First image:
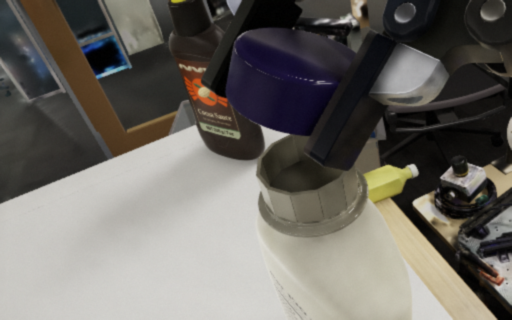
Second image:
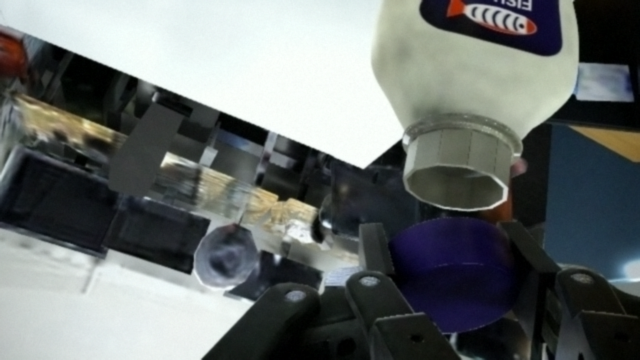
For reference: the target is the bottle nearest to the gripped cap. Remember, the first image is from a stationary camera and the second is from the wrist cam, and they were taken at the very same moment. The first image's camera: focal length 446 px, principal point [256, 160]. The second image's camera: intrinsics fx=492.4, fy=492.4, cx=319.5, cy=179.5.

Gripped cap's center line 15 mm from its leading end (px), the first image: [299, 57]
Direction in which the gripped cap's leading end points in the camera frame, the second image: [0.01, -0.71, 0.70]
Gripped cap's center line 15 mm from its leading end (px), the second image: [451, 297]
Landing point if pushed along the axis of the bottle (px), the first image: [303, 159]
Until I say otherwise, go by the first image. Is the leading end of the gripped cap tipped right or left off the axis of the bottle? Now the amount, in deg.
Left, 24°
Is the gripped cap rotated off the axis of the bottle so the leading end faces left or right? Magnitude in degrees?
Left, 24°
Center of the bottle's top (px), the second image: [454, 189]
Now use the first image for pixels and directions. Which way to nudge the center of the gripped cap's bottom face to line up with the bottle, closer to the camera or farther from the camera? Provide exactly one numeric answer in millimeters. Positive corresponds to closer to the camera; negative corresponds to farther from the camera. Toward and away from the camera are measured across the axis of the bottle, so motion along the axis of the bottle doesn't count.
0.4
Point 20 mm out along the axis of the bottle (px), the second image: [446, 244]
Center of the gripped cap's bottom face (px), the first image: [289, 101]
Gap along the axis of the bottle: 24.4 mm
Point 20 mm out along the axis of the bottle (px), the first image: [292, 113]
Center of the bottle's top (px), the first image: [304, 160]
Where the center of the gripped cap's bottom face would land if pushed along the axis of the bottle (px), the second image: [452, 188]
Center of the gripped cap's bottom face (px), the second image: [442, 256]
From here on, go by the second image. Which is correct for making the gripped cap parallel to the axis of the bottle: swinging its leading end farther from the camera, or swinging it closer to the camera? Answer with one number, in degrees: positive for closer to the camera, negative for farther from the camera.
18
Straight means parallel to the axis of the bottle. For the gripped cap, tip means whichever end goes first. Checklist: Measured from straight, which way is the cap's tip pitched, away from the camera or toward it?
The tip is pitched 18° away from the camera.
